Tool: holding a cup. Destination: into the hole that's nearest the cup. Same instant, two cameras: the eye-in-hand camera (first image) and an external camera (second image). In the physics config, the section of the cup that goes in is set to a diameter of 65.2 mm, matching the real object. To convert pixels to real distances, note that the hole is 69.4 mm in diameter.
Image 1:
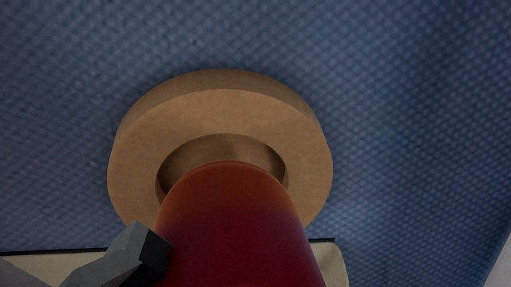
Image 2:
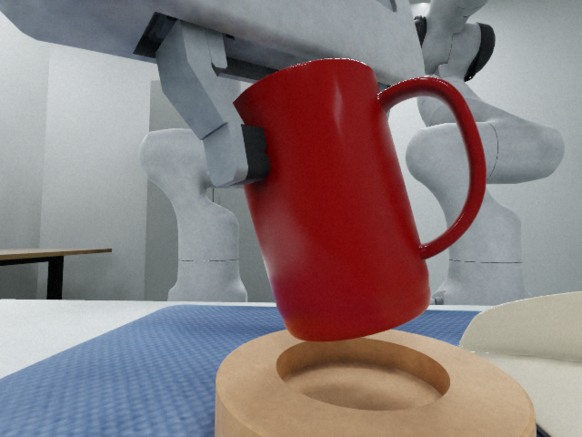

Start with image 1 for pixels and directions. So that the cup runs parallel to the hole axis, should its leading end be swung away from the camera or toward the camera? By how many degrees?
toward, 15 degrees

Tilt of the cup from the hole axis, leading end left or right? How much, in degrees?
0 degrees
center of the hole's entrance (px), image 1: (223, 187)
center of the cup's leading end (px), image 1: (227, 215)
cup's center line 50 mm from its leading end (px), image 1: (231, 282)
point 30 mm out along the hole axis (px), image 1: (225, 230)
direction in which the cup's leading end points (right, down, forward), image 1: [-0.09, -0.37, 0.93]
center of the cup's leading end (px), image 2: (356, 313)
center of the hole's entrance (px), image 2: (357, 363)
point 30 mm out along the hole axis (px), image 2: (356, 292)
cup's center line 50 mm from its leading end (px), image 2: (325, 202)
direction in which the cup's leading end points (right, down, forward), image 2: [0.26, 0.96, -0.08]
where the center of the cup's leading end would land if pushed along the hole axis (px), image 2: (357, 362)
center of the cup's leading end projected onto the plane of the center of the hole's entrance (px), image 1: (225, 187)
